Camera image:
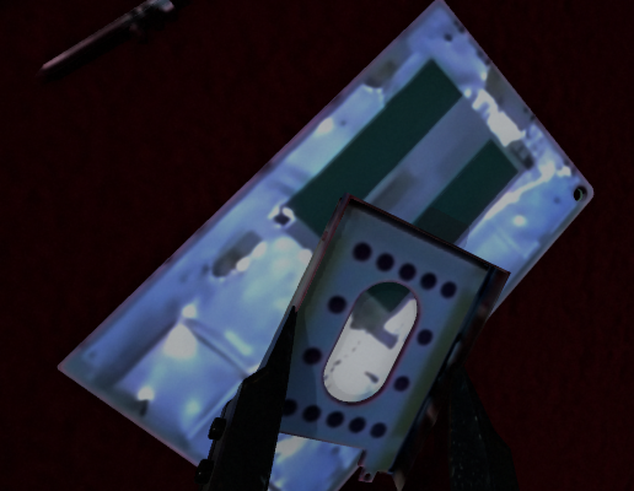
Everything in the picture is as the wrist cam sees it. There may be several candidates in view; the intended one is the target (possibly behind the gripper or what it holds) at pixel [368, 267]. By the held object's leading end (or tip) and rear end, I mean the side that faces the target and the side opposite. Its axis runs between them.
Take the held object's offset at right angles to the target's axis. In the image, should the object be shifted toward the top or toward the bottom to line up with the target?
Toward the top

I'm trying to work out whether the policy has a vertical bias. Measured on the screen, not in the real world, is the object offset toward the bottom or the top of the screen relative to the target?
Bottom

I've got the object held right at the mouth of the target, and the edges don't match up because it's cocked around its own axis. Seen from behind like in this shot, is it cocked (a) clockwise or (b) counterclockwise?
b

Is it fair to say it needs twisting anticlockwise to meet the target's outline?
No

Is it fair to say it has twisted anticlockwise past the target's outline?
Yes

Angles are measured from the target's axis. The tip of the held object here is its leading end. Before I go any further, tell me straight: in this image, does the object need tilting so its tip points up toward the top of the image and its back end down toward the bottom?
No

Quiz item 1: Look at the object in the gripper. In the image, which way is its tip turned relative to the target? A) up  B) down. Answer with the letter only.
A

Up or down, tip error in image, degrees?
Up 8°

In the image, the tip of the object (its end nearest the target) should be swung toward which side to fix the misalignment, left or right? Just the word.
right

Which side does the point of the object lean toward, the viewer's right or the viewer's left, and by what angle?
The viewer's left, 4°

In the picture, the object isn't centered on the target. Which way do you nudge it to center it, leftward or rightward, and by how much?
Rightward, 5.1 mm

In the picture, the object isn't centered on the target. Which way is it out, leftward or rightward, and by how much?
Leftward, 5.1 mm

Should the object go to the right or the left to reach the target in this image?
The right
